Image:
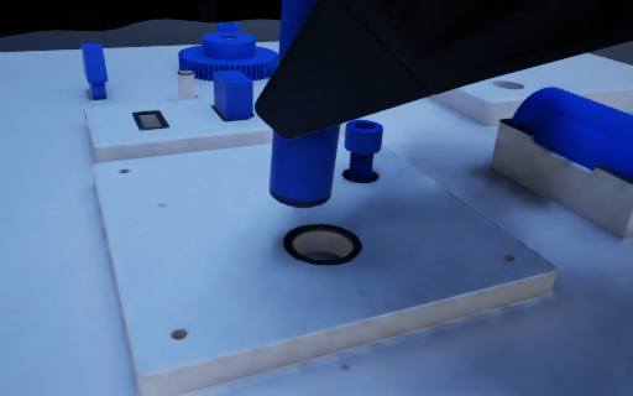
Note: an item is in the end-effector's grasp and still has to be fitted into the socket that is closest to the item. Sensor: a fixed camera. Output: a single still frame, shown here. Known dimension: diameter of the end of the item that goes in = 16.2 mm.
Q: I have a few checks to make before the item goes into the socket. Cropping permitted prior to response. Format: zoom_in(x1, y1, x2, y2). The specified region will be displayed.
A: zoom_in(170, 100, 400, 330)
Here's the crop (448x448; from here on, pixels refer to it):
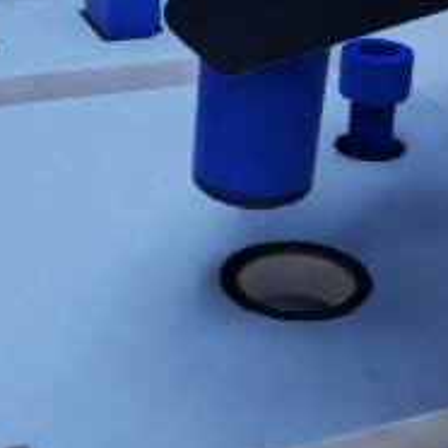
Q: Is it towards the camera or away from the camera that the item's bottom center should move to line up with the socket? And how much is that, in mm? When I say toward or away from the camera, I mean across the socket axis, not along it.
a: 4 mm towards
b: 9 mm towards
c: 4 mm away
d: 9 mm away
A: c
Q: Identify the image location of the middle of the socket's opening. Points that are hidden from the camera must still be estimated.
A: (296, 278)
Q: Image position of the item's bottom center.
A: (252, 179)
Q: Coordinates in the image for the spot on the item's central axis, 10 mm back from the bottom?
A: (258, 112)
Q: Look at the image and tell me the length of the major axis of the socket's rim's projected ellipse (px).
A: 119
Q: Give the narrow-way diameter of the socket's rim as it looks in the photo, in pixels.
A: 62
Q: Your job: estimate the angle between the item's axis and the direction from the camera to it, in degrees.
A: 60
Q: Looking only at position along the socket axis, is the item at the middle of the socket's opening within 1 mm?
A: No
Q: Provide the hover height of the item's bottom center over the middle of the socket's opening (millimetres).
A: 17
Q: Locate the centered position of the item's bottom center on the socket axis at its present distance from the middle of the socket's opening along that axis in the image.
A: (303, 169)
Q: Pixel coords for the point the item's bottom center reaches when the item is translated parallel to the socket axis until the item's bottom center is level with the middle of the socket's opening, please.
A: (247, 291)
